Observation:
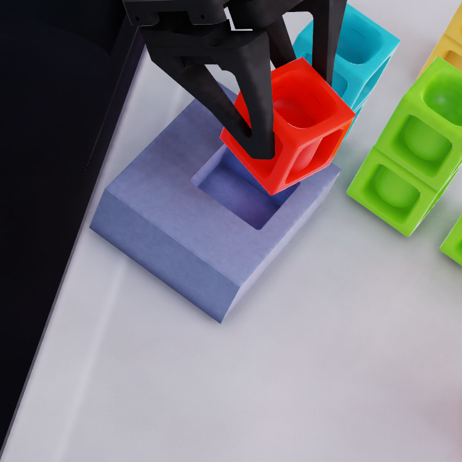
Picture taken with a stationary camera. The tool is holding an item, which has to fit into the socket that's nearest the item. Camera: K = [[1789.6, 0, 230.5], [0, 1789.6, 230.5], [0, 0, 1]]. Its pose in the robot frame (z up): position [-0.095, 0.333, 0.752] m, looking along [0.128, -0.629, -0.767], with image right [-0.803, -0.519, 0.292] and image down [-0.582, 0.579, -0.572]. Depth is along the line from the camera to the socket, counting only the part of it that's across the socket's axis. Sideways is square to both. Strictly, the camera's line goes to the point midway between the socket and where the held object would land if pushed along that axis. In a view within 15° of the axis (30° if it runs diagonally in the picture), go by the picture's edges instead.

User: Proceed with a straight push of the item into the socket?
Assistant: Not yet. Roll the item 17° anticlockwise, as seen from its top. Move the item 6.2 mm to the left and 6.0 mm nearer to the camera. Then guide it straight in.
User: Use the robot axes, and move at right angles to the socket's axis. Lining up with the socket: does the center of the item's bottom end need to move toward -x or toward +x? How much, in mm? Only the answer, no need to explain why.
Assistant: 4.8 mm +x
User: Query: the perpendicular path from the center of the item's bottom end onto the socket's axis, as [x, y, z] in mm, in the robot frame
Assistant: [4.8, 7.2, 0.0]
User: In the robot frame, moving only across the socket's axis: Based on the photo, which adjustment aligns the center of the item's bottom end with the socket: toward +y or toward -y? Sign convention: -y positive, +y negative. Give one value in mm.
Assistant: -7.2
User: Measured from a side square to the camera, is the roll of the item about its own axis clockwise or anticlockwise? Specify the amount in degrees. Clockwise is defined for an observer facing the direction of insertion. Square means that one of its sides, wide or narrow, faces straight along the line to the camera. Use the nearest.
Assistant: 29° clockwise
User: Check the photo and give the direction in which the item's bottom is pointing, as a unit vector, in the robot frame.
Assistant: [-0.01, -0.01, -1.00]
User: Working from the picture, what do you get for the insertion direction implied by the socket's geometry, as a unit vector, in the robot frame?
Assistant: [0.00, 0.00, -1.00]
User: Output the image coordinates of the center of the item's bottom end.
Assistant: (274, 152)
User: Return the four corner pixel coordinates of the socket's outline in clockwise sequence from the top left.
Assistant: (233, 133), (302, 182), (258, 231), (188, 180)
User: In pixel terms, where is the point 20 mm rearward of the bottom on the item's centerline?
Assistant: (285, 128)
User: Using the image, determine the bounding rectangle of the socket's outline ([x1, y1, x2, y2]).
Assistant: [188, 133, 302, 231]
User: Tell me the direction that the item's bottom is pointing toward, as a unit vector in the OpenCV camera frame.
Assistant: [-0.28, 0.57, 0.77]
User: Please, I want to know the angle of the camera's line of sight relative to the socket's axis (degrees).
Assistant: 42
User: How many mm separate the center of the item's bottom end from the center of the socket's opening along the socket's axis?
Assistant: 24.2 mm
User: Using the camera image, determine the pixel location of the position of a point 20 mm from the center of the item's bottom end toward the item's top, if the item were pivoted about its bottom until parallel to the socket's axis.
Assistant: (286, 128)
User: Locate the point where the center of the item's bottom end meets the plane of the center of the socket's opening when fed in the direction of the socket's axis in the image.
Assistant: (260, 179)
